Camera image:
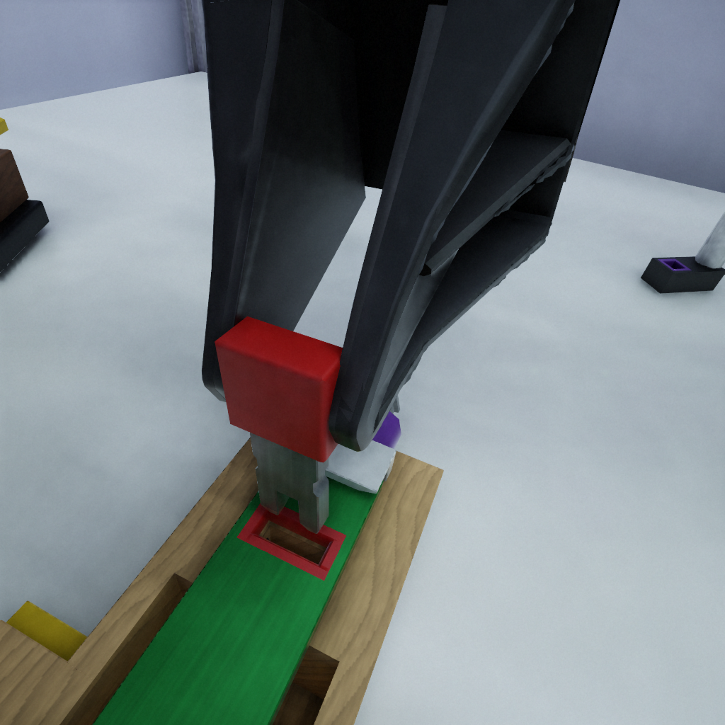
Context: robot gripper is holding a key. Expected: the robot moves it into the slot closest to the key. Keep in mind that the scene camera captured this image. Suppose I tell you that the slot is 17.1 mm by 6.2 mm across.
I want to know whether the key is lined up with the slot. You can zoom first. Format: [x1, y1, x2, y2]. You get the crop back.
[110, 300, 430, 620]
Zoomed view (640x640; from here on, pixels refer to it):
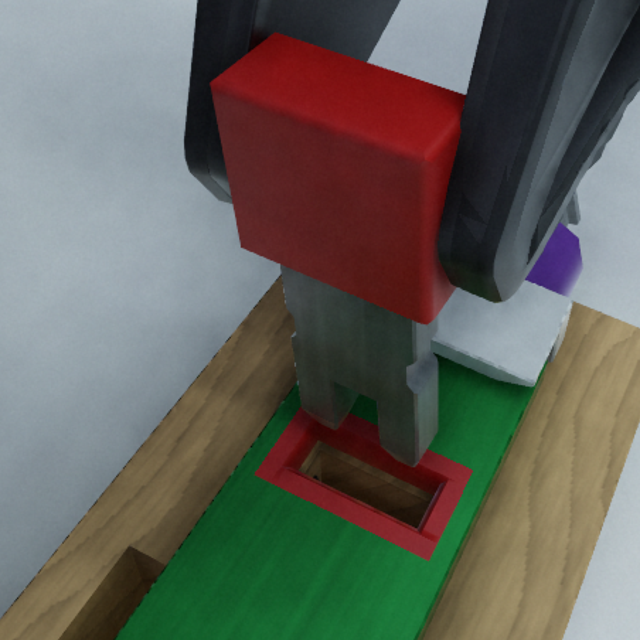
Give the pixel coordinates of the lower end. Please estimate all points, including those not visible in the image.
(370, 437)
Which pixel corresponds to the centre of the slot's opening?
(365, 472)
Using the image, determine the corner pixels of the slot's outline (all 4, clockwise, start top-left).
(316, 420), (443, 480), (418, 528), (287, 464)
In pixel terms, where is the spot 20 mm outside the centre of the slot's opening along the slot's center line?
(366, 378)
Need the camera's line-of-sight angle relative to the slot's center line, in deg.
27
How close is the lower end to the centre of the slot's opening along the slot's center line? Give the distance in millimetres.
2.6 mm
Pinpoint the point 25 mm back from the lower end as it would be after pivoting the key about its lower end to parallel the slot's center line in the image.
(373, 310)
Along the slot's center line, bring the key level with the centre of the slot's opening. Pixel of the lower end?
(370, 448)
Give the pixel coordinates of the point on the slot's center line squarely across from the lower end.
(365, 461)
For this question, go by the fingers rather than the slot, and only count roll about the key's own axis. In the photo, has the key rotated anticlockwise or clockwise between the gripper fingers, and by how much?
It has rotated 2° clockwise between the fingers.
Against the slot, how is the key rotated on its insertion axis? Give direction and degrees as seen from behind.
Clockwise 3°
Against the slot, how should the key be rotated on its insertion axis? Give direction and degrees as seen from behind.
Anticlockwise 3°
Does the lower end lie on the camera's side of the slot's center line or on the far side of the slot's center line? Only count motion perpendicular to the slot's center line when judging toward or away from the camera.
far side
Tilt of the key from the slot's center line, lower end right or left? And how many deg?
3° right
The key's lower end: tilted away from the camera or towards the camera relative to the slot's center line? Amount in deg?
3° towards
